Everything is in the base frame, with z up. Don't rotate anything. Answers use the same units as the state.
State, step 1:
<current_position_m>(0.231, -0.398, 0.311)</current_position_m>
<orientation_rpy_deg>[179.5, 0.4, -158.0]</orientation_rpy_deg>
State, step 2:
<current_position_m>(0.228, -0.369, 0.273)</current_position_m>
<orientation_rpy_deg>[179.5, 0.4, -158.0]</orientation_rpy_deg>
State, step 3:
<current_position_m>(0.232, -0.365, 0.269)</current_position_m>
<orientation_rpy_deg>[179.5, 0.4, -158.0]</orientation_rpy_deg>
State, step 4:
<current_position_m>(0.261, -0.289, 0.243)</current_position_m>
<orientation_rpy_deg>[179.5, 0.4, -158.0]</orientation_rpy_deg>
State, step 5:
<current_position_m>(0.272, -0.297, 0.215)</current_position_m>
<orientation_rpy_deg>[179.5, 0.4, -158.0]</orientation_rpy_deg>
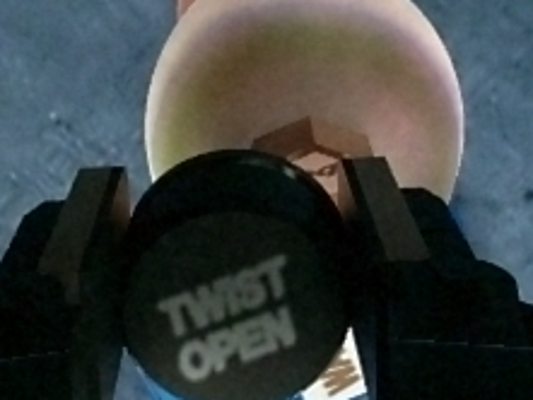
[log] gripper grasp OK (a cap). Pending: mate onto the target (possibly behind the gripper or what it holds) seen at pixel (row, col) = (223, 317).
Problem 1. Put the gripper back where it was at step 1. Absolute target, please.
(0.231, -0.398, 0.311)
